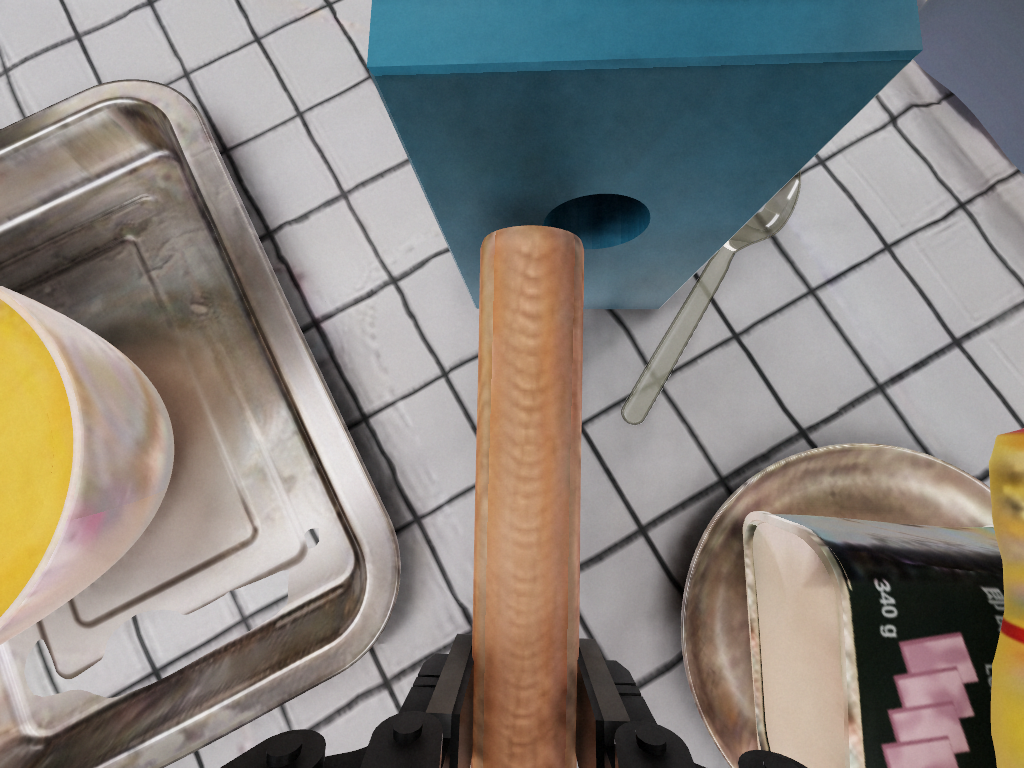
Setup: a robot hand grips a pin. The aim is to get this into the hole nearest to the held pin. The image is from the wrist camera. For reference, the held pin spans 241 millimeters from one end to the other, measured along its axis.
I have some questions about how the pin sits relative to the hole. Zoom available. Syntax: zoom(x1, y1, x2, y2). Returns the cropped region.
zoom(290, 170, 830, 710)
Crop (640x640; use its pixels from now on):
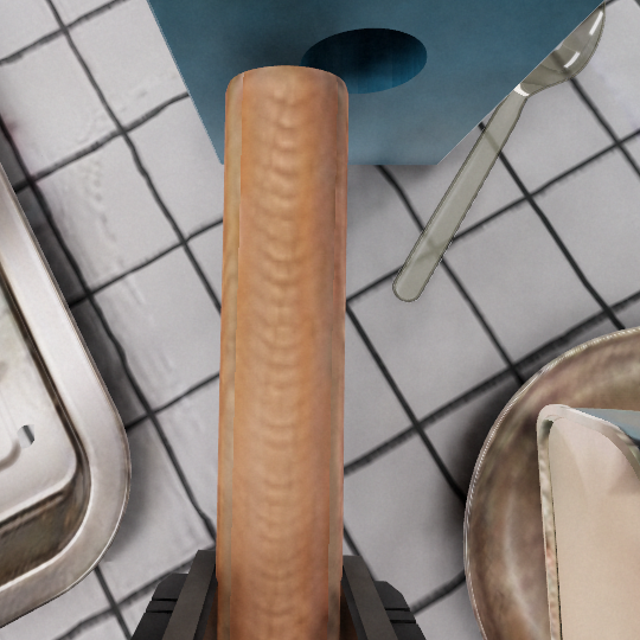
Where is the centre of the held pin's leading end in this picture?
[286, 85]
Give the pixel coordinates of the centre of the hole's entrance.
[362, 65]
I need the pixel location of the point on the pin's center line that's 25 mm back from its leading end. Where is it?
[284, 204]
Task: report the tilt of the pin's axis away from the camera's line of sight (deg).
70°
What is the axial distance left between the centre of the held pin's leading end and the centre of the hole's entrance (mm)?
6 mm
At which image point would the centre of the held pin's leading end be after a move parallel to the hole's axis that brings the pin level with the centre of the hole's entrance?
[287, 60]
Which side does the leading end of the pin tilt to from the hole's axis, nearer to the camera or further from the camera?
Nearer
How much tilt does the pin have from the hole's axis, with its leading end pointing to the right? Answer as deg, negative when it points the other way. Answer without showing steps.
1
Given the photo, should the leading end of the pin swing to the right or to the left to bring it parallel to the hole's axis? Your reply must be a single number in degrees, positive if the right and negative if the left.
-1
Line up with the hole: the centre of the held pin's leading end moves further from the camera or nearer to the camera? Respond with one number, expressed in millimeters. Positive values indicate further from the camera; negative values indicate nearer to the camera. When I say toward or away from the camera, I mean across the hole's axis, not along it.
4
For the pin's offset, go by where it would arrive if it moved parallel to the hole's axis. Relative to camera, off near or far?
Near
